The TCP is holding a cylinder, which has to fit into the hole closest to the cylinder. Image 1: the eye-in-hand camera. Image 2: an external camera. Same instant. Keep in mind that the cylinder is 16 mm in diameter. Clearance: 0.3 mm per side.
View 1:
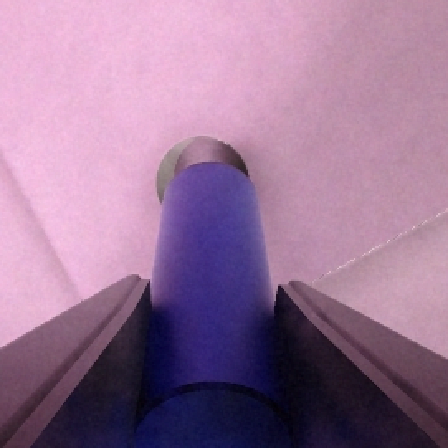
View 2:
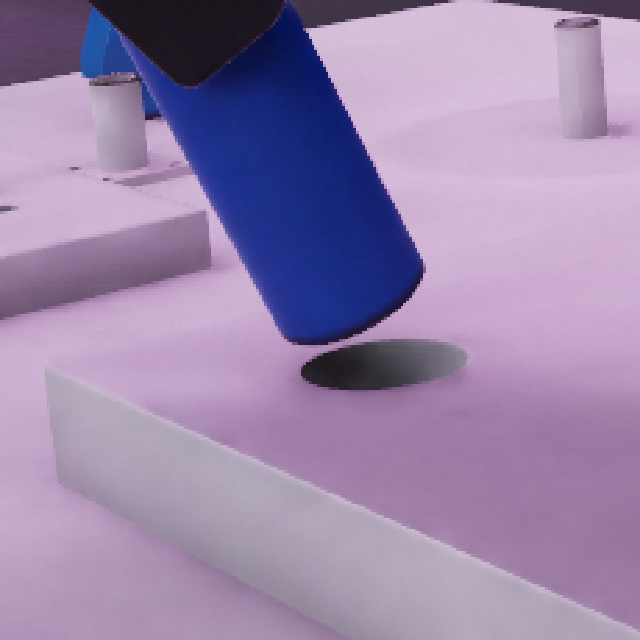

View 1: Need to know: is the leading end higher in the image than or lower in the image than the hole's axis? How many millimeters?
lower, 2 mm

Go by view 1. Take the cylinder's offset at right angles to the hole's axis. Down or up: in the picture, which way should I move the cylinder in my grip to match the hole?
up

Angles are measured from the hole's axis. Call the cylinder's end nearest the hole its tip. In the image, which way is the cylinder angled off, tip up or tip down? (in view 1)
Tip up

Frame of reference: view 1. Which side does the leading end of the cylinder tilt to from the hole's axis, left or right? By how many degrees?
left, 10°

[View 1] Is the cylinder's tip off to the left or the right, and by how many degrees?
The left, 10°

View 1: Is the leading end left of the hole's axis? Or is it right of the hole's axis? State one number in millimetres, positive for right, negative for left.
3

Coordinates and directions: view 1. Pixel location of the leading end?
(210, 203)

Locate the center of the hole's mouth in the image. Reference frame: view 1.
(202, 183)

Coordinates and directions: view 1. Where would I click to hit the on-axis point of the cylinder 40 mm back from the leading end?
(212, 381)

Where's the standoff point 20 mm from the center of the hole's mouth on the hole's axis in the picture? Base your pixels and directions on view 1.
(177, 197)

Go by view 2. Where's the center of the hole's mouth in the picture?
(384, 362)

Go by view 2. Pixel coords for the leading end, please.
(354, 301)

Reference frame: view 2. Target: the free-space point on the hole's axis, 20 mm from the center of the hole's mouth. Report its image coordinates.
(366, 170)

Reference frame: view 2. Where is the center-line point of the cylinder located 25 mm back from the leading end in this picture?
(243, 90)

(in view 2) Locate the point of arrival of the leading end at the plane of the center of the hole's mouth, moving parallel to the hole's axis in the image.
(361, 372)

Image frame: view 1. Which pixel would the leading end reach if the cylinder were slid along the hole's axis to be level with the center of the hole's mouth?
(217, 198)

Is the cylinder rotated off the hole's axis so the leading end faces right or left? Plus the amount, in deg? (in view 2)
right, 20°

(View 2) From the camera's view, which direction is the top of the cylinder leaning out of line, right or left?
Left
